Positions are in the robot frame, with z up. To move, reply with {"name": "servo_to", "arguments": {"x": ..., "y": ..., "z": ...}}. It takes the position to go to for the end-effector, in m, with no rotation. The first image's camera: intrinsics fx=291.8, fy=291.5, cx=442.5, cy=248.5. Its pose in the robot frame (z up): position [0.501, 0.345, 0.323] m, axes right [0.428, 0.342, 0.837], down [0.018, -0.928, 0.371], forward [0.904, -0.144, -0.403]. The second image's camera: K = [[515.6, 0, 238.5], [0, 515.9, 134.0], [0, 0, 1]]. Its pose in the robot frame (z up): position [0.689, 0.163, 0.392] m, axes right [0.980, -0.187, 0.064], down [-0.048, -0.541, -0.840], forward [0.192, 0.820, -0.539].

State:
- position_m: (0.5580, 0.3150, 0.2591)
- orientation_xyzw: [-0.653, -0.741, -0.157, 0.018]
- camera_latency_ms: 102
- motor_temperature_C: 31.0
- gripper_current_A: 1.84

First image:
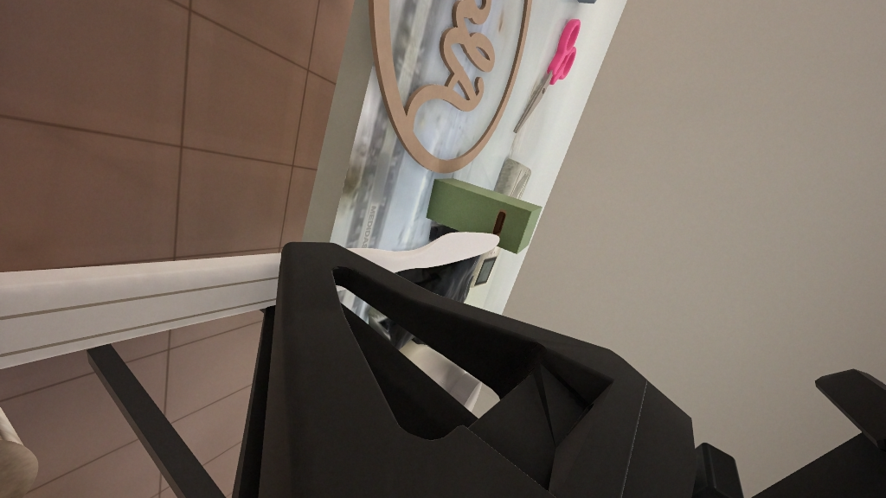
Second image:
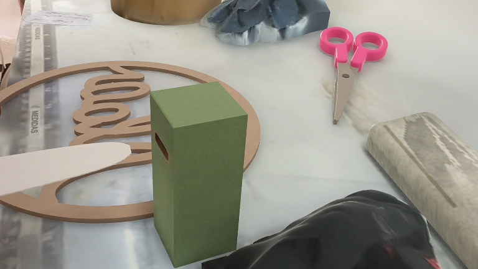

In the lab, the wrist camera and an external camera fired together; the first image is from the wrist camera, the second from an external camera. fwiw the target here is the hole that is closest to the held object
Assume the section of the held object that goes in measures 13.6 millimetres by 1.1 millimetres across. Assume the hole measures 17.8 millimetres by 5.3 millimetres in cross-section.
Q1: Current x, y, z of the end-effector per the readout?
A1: (0.5580, 0.3150, 0.2591)
